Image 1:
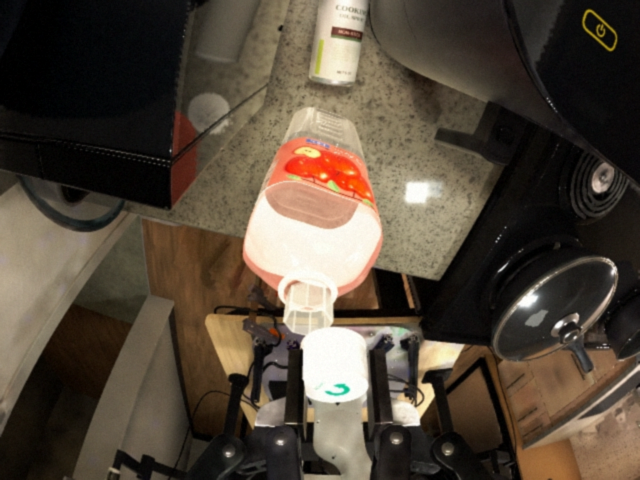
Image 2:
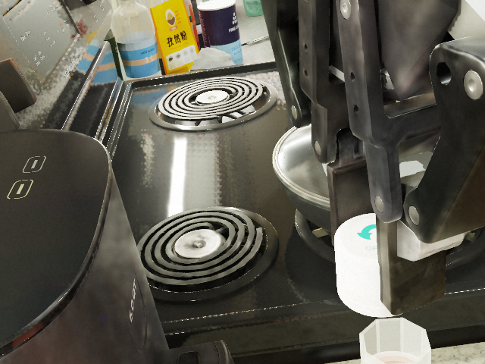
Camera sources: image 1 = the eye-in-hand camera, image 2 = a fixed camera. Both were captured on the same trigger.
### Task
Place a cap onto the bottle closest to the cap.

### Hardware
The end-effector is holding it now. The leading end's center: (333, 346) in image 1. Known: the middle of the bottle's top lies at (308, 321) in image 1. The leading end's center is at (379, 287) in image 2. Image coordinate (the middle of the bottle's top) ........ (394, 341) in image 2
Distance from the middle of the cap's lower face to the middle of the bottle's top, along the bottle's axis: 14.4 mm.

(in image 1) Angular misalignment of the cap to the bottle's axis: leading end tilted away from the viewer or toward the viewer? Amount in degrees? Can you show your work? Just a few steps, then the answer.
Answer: If it were straight, the cap would be seen about 55° from end-on
It's seen about 54° from end-on
Its tail end leans 55 - 54 = 1° toward the viewer, so its leading end points away from the viewer
Answer: 1° away
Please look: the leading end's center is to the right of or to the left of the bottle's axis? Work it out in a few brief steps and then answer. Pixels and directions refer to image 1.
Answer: Leading end at (333, 346), bottle at (308, 321)
Gap along the axis ≈ 14.4 mm
Pushed straight on, it lands at (333, 323)
Its miss has a component of 24.8 px to the right
Scale that way ≈ 1.99 px/mm
Offset = 24.8 / 1.99 = 12.5 mm
Answer: right
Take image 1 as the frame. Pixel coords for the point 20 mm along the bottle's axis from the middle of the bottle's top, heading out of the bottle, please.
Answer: (306, 354)
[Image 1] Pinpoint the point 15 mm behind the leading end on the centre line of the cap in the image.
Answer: (333, 373)
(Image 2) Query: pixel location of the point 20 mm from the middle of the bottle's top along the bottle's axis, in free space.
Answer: (393, 297)
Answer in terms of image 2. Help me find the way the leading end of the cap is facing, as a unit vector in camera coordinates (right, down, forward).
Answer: [0.14, 0.86, 0.50]
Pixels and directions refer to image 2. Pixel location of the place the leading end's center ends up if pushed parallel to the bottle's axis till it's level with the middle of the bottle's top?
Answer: (380, 318)
